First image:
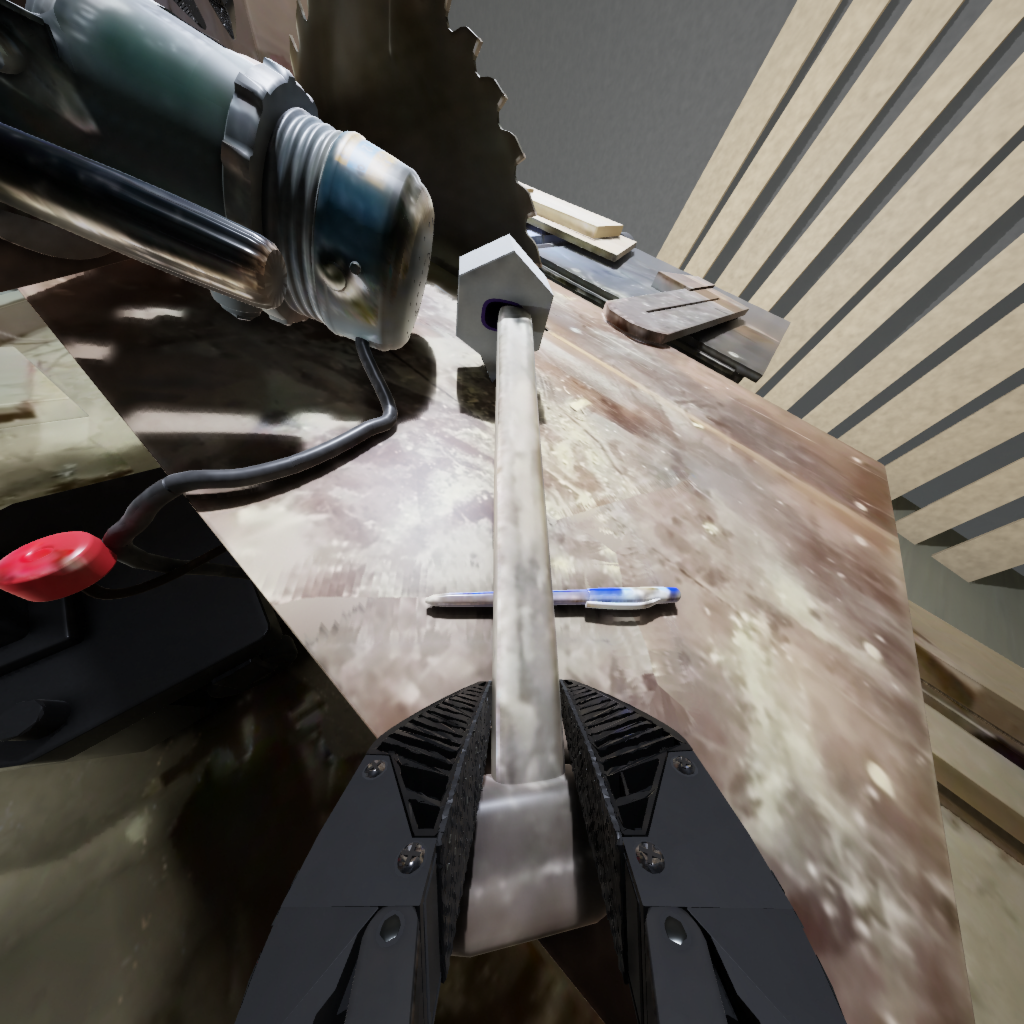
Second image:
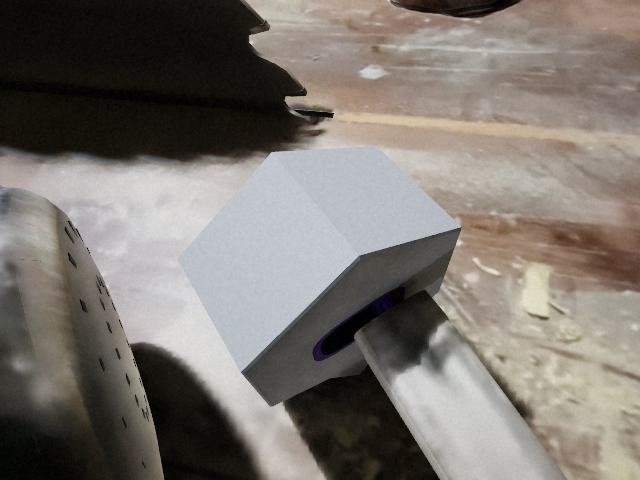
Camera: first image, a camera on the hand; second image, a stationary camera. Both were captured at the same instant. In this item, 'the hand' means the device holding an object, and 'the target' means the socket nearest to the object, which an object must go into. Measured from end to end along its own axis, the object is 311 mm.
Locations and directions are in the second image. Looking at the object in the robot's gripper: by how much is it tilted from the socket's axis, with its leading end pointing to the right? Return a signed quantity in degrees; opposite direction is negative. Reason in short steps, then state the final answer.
Leading end at [388, 312]
30 mm back along its center line: [451, 404]
If it were straight, that would be at [459, 399]
The difference has a component of 8.6 px to the left
At about 3.72 px/mm, that's 8.6 / 3.72 = 2.3 mm
Its rear end leans asin(2.3 / 30) = 4° that way, so its leading end points to the right
Answer: +4
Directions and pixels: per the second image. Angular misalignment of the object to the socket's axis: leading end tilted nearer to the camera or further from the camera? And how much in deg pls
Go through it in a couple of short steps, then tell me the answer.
If it were straight, the object would be seen about 74° from end-on
It's seen about 82° from end-on
Its rear end leans 82 - 74 = 8° further from the camera, so its leading end points nearer to the camera
Answer: nearer, 8°
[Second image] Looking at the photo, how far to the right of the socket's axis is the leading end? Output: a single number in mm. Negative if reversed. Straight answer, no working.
+8.7
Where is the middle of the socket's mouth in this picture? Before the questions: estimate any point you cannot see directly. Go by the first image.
[503, 316]
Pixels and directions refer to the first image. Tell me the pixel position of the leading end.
[514, 317]
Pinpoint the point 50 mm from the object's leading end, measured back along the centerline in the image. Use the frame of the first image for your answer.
[516, 360]
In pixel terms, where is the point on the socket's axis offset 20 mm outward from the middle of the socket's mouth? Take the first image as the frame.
[505, 328]
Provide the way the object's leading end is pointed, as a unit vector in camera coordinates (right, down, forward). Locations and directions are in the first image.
[-0.02, -0.89, 0.45]
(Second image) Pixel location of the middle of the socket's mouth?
[360, 324]
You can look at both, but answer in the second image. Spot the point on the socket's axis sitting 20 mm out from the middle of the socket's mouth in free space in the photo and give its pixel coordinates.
[403, 380]
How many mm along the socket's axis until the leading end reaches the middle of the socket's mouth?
2.3 mm
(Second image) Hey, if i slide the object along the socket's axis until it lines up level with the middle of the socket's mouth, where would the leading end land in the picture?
[383, 306]
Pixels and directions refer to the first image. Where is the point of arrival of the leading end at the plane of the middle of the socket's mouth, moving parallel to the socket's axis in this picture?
[514, 315]
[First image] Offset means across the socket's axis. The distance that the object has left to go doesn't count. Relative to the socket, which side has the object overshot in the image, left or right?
Right
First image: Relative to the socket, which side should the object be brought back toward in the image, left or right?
Left
